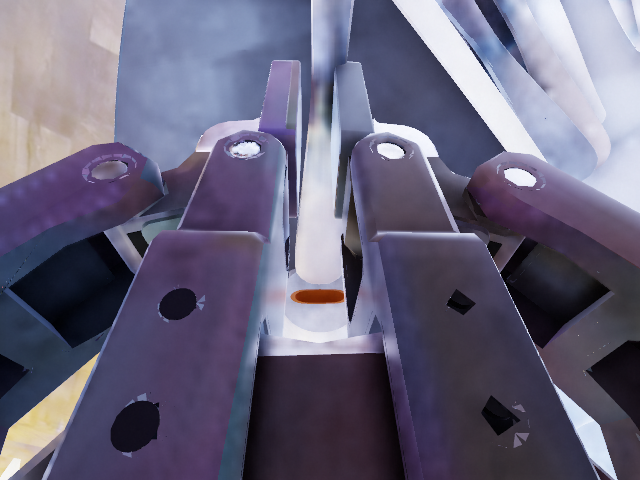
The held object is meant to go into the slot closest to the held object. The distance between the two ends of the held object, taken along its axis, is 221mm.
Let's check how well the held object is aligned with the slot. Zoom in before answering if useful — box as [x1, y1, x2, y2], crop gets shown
[210, 130, 440, 360]
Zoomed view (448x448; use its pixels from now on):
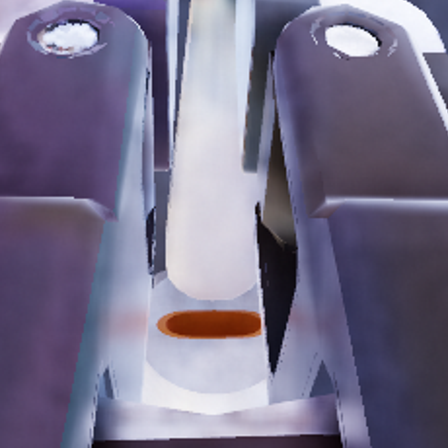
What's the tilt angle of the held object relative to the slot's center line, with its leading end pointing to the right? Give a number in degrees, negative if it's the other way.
0
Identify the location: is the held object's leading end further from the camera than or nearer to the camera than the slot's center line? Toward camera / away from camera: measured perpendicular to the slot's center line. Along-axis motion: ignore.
further
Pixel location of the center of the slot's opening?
[214, 324]
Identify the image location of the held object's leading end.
[213, 297]
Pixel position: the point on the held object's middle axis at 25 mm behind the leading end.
[217, 220]
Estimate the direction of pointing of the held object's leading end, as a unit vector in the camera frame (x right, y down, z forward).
[-0.03, 0.70, 0.71]
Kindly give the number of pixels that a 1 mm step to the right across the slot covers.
4.3
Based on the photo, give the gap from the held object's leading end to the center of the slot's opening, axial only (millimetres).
7.8
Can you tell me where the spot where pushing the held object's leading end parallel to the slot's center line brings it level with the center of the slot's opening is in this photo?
[212, 317]
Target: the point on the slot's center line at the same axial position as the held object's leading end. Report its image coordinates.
[214, 303]
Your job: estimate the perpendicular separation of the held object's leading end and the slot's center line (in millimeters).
1.9
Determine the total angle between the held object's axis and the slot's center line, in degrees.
0
